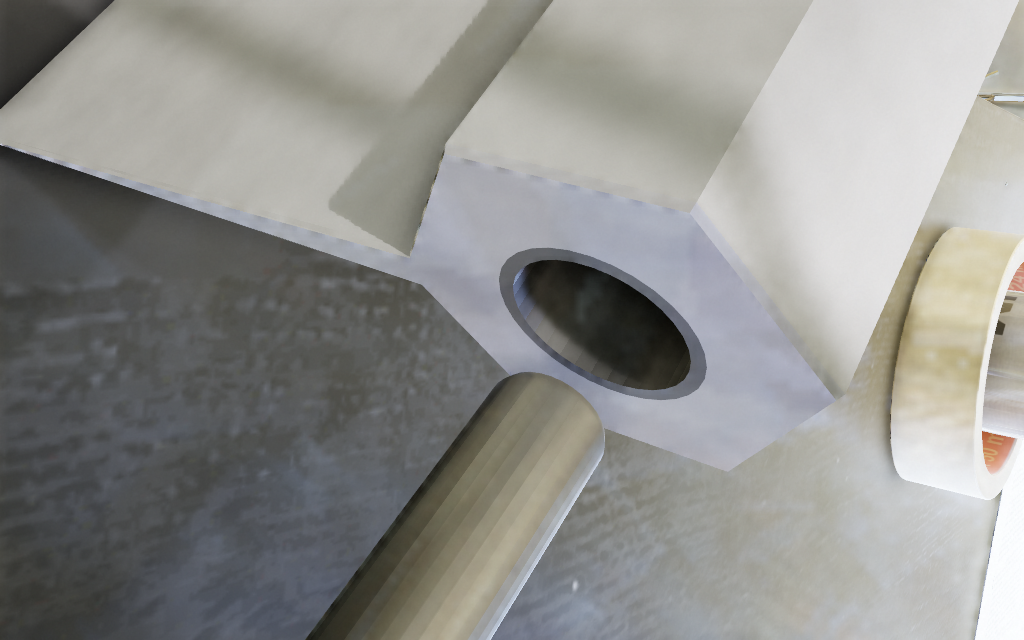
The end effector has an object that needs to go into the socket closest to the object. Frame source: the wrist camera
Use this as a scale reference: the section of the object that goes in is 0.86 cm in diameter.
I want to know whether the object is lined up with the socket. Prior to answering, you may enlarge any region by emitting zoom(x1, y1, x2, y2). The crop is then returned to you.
zoom(280, 50, 870, 640)
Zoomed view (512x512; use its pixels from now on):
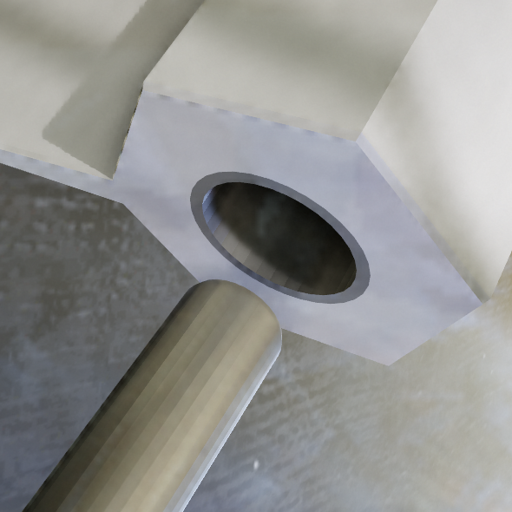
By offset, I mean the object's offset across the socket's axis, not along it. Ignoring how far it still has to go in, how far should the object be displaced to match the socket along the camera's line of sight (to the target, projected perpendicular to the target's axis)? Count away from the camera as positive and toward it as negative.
-3.9 mm
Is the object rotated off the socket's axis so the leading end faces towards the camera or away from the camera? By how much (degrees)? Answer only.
Away, 13°
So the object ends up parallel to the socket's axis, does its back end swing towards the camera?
No
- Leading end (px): x=236, y=316
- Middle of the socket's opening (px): x=277, y=241
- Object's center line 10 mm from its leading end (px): x=173, y=409
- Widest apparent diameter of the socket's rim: 171 px
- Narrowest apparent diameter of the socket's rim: 83 px
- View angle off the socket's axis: 61°
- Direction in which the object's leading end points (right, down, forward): [0.47, -0.61, 0.64]
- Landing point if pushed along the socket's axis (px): x=268, y=263
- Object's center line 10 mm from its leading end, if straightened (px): x=172, y=424
